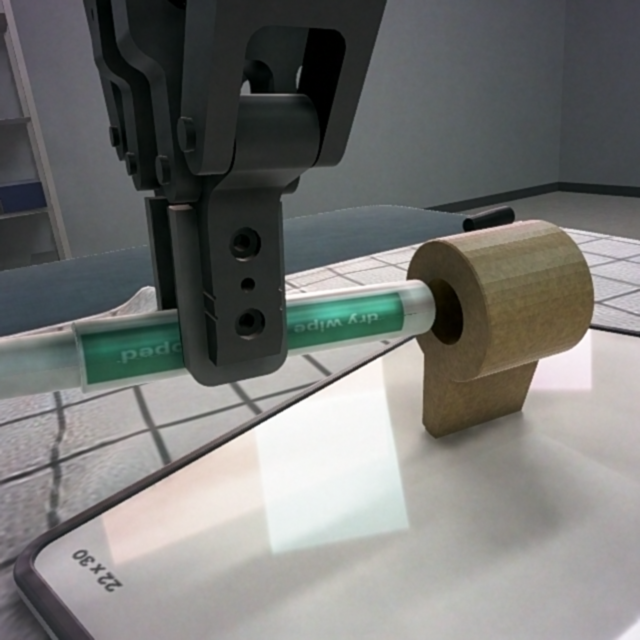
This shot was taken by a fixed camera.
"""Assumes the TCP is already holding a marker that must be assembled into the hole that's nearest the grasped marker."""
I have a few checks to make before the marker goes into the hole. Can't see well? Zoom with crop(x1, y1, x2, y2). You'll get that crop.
crop(260, 220, 490, 450)
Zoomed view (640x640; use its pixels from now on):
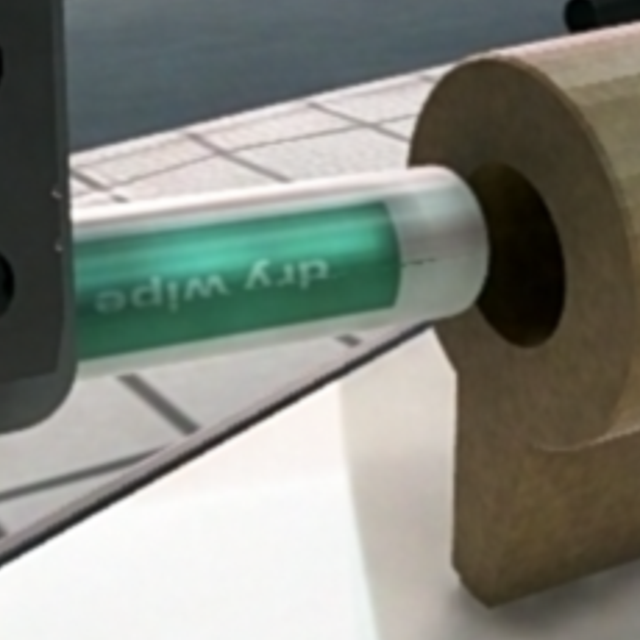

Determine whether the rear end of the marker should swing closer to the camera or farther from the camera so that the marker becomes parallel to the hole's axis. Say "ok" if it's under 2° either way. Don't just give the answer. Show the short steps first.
Leading end at [447, 239]
30 mm back along its center line: [181, 280]
If it were straight, that would be at [172, 305]
The difference has a component of 12.7 px closer to the camera
At about 3.74 px/mm, that's 12.7 / 3.74 = 3.4 mm
Its rear end leans asin(3.4 / 30) = 7° that way, so its leading end points farther from the camera
=> Farther

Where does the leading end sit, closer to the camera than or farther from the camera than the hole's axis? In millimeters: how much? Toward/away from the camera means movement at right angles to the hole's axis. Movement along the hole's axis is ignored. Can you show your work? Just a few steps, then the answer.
Leading end at [447, 239], hole at [508, 255]
Gap along the axis ≈ 4.7 mm
Pushed straight in, it lands at [487, 230]
Its miss has a component of 13.8 px farther from the camera
Scale that way ≈ 5.33 px/mm
Offset = 13.8 / 5.33 = 2.6 mm
=> Farther, 2.6 mm
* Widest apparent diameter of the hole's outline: 191 px
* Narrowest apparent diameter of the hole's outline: 102 px
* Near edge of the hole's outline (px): [561, 243]
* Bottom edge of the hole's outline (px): [531, 348]
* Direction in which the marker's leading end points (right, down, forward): [0.89, -0.13, 0.44]
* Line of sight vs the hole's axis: 58°
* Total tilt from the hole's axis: 8°
